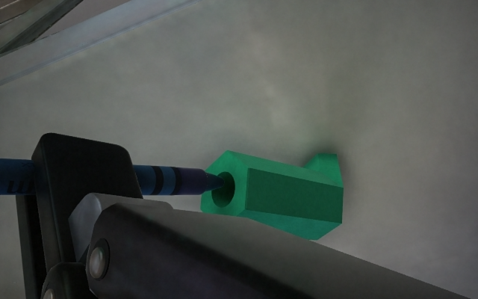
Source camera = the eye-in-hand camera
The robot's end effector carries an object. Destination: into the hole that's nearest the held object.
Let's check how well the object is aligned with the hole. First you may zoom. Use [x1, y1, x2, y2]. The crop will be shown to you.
[130, 120, 260, 250]
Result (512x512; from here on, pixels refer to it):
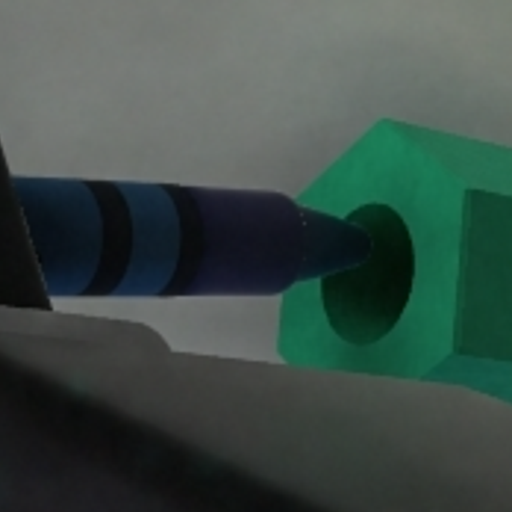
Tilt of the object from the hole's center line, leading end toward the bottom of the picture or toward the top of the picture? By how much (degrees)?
6.5 degrees up
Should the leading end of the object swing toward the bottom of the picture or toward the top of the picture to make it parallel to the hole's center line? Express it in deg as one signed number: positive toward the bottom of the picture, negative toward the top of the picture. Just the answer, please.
6.5
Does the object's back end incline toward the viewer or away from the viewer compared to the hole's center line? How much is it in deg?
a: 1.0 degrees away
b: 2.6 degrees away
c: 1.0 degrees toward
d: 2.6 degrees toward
d
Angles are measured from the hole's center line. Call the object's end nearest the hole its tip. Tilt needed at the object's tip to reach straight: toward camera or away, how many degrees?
Toward, 2.6°
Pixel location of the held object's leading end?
(365, 245)
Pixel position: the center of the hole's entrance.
(366, 273)
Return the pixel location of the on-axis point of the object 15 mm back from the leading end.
(208, 241)
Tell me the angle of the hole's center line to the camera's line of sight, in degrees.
50.4
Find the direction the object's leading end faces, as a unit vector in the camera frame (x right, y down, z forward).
[0.73, 0.06, 0.69]
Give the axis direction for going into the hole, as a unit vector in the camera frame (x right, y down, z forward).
[0.74, 0.18, 0.65]
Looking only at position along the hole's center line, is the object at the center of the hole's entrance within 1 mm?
Yes
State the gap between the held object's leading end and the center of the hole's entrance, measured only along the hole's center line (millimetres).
1
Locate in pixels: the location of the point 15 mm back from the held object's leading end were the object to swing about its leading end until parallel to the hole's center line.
(206, 216)
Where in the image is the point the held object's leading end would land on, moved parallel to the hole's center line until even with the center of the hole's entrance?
(372, 246)
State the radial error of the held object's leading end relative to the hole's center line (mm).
2
